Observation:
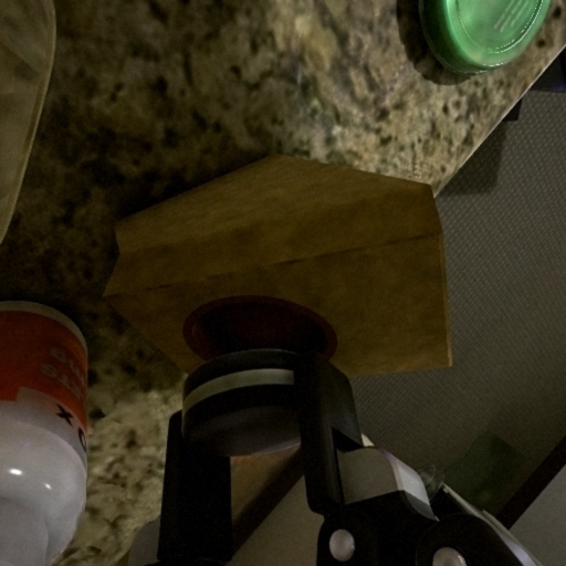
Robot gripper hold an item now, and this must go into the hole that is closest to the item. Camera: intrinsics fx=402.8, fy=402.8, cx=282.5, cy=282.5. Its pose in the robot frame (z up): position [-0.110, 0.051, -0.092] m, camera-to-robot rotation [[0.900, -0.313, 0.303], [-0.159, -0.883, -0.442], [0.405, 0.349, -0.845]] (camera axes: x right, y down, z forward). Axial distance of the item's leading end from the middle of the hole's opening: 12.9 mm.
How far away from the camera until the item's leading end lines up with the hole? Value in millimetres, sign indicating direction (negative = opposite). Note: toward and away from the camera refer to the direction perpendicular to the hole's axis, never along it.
-2
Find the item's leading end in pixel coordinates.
[252, 383]
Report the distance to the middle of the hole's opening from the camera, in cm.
12.8 cm
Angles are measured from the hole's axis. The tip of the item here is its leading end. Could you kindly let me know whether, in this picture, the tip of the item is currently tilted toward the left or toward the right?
The tip is tilted toward the left.
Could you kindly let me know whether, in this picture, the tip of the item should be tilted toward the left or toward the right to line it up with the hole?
The tip should be tilted toward the right.
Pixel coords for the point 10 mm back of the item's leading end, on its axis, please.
[255, 416]
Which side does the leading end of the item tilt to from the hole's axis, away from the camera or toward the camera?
away
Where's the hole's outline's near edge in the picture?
[264, 302]
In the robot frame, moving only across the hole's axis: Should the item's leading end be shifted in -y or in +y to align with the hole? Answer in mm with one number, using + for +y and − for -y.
2
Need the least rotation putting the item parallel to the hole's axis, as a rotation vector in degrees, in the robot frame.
[1, -11, -5]
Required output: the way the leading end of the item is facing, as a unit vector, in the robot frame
[0.30, 0.41, -0.86]
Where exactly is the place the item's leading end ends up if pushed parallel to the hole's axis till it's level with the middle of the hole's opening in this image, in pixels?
[256, 345]
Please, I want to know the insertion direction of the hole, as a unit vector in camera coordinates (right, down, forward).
[0.06, -0.77, 0.63]
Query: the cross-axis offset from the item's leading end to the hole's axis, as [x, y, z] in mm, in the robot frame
[0.9, 1.6, 1.4]
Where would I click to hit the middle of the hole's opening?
[260, 342]
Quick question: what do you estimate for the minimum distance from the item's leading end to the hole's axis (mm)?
2 mm
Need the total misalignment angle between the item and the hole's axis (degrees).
11.8 degrees
